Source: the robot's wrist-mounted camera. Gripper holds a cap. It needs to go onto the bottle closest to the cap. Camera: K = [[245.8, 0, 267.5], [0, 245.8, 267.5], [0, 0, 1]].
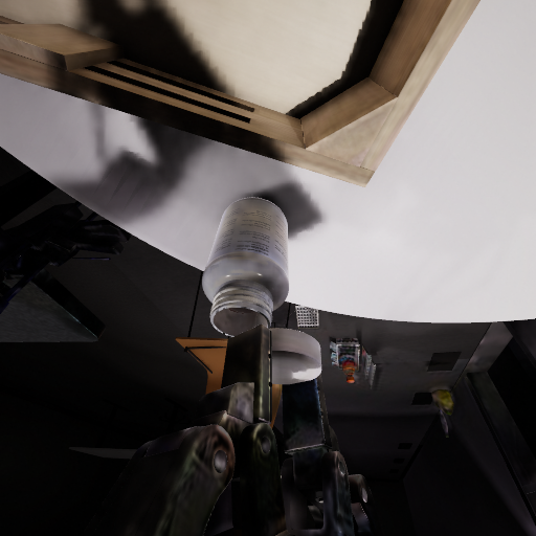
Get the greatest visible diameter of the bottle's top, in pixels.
61 px
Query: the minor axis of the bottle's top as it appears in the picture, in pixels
32 px
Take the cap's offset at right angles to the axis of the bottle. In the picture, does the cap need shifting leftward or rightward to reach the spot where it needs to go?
It needs shifting leftward.
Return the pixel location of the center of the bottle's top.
(240, 323)
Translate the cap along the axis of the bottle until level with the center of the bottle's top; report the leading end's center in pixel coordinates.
(280, 320)
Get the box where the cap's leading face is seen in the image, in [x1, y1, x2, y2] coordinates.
[241, 327, 320, 365]
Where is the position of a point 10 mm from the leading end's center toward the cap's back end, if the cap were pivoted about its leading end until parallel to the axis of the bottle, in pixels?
(280, 368)
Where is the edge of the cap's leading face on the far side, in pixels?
(276, 364)
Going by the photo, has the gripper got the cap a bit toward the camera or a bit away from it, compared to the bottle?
A bit toward the camera, 5.9 mm.
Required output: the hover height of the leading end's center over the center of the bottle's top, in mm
16.2 mm
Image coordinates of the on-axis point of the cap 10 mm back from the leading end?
(279, 368)
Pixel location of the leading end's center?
(280, 348)
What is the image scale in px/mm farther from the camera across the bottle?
0.9
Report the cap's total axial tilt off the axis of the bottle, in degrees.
1°
